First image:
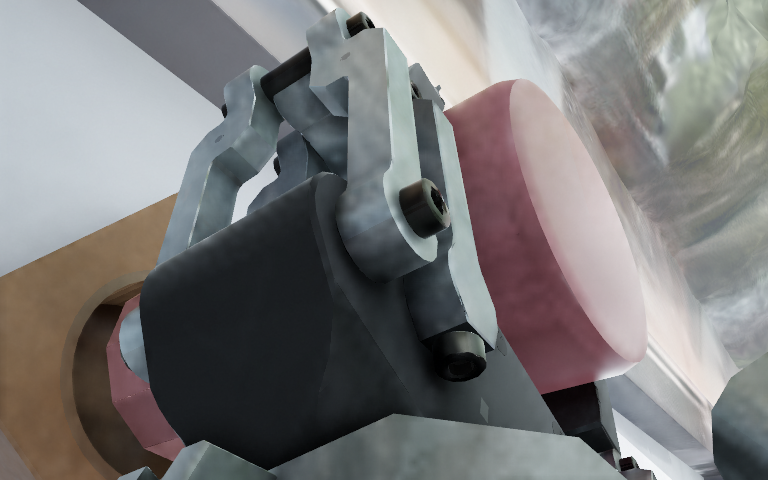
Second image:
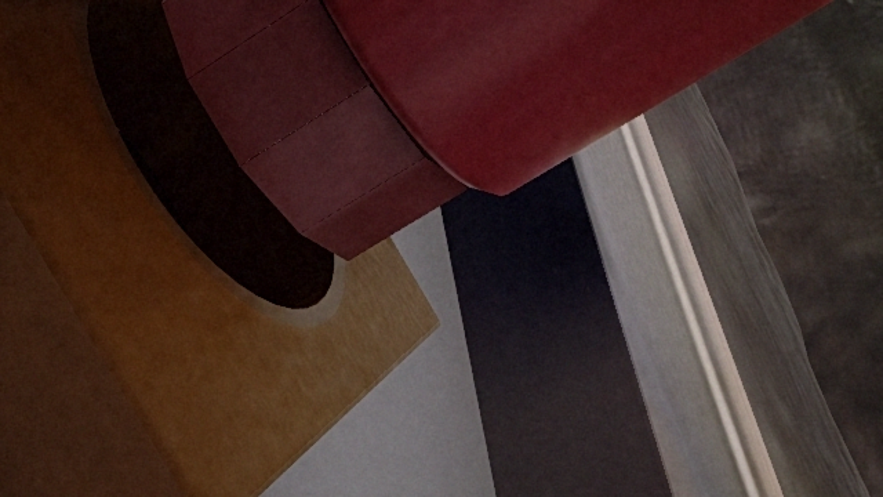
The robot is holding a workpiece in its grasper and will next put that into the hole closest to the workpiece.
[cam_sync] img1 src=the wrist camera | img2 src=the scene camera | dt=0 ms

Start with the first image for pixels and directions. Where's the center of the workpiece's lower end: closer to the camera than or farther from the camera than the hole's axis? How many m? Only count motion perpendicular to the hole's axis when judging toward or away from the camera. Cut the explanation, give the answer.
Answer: 0.000 m

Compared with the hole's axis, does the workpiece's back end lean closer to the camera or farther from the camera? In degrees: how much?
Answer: 1° closer

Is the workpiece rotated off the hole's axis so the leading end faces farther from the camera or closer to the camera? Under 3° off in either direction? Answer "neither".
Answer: neither
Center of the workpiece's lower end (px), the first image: [194, 368]
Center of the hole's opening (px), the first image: [172, 378]
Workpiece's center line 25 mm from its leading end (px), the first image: [247, 347]
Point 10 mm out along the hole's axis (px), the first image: [192, 372]
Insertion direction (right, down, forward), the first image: [-0.81, 0.32, 0.49]
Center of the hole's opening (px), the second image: [220, 138]
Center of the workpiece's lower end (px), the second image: [273, 110]
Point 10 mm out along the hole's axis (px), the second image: [264, 110]
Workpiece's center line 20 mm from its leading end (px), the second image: [366, 50]
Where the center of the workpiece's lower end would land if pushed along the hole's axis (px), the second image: [224, 141]
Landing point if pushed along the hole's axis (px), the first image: [172, 375]
